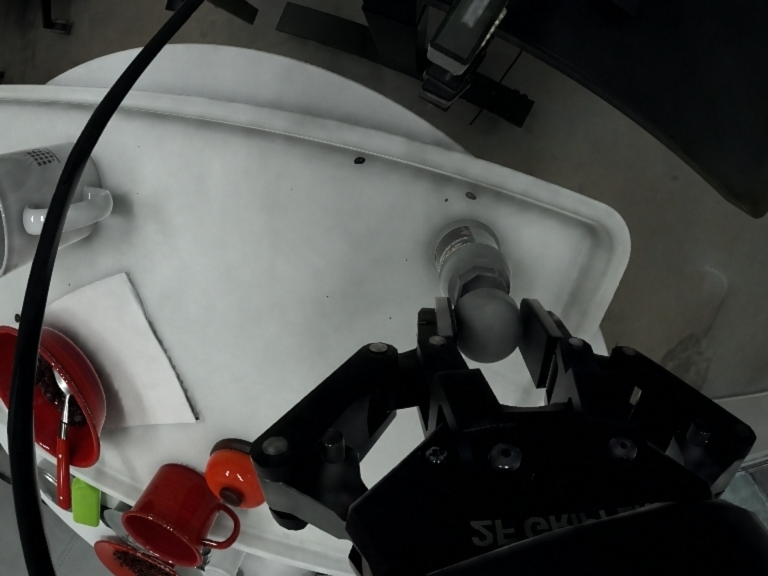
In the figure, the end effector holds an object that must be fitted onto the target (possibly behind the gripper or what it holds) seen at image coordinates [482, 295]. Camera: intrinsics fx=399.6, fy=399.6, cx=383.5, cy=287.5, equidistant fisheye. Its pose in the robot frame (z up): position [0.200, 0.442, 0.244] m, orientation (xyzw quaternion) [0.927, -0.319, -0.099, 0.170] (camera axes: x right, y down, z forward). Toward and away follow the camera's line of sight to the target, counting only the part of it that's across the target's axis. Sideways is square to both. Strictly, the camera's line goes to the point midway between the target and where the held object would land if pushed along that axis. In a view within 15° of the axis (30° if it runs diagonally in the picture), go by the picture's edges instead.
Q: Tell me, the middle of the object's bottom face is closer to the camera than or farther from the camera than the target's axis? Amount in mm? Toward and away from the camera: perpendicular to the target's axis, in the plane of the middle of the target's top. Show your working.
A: Leading end at [485, 323], target at [482, 295]
Gap along the axis ≈ 21.6 mm
Pushed straight on, it lands at [478, 302]
Its miss has a component of 4.9 px farther from the camera
Scale that way ≈ 1.92 px/mm
Offset = 4.9 / 1.92 = 2.6 mm
Answer: 2.6 mm farther
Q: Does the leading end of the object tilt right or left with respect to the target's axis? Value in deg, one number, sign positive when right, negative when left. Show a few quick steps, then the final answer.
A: Leading end at [485, 323]
10 mm back along its center line: [489, 331]
If it were straight, that would be at [489, 334]
The difference has a component of 1.4 px right
At about 2.49 px/mm, that's 1.4 / 2.49 = 0.6 mm
Its back end leans asin(0.6 / 10) = 3° that way, so its leading end points left
Answer: -3
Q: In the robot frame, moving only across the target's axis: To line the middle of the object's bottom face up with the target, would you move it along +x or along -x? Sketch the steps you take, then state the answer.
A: Move right ≈ 2.7 mm, along [0.96, -0.27, 0.00]
Move farther from the camera ≈ -2.6 mm, along [-0.27, -0.96, 0.00]
x: 2.7 × 0.96 + -2.6 × -0.27 = 3.3 mm
Answer: +x
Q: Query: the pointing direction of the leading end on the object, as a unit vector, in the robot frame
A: [-0.09, -0.10, -0.99]
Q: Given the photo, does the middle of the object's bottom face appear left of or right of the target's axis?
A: Left
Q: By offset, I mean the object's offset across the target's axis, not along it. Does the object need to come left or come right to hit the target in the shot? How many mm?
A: Right, 2.7 mm
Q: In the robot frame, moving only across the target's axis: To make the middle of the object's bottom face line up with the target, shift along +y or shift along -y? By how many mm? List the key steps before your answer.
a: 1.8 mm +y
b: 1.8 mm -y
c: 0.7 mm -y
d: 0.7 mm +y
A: Move right ≈ 2.7 mm, along [0.96, -0.27, 0.00]
Move farther from the camera ≈ -2.6 mm, along [-0.27, -0.96, 0.00]
y: 2.7 × -0.27 + -2.6 × -0.96 = 1.8 mm
Answer: a
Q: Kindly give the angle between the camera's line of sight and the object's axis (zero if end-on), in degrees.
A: 22
